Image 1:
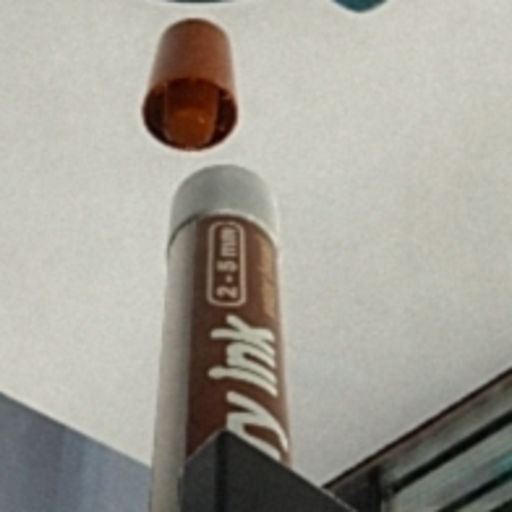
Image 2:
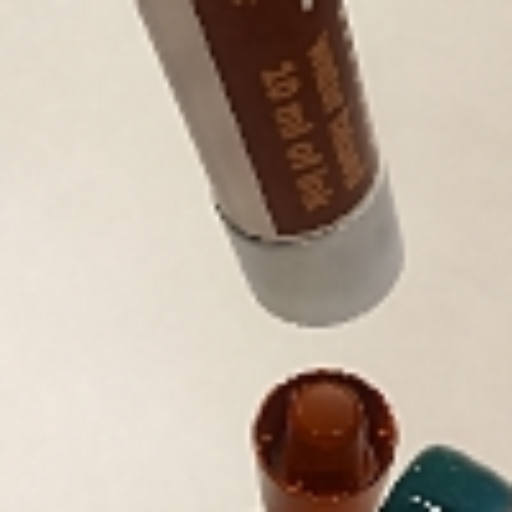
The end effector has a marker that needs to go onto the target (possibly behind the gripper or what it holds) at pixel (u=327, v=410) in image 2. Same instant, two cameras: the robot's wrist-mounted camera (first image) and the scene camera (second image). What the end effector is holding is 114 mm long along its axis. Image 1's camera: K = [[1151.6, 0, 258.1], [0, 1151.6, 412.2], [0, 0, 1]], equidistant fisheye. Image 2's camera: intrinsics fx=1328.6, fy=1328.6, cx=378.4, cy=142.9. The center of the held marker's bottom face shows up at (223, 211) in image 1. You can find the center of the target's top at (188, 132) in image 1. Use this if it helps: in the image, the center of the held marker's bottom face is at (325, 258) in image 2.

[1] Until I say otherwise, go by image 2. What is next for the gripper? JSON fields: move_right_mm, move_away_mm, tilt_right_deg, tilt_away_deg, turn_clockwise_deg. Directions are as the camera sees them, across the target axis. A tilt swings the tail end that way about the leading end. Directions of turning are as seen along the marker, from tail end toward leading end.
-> {"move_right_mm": 1.6, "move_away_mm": -6.6, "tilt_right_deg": 13, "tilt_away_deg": 2, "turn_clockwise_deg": 0}
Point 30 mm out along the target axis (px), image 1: (181, 243)
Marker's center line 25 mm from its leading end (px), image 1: (223, 290)
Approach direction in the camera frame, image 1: [0.00, -0.78, 0.63]
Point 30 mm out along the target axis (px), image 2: (339, 267)
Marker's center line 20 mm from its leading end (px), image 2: (289, 147)
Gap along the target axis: 22.0 mm
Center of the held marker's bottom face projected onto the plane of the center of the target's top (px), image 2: (317, 361)
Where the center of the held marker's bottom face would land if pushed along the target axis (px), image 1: (226, 132)
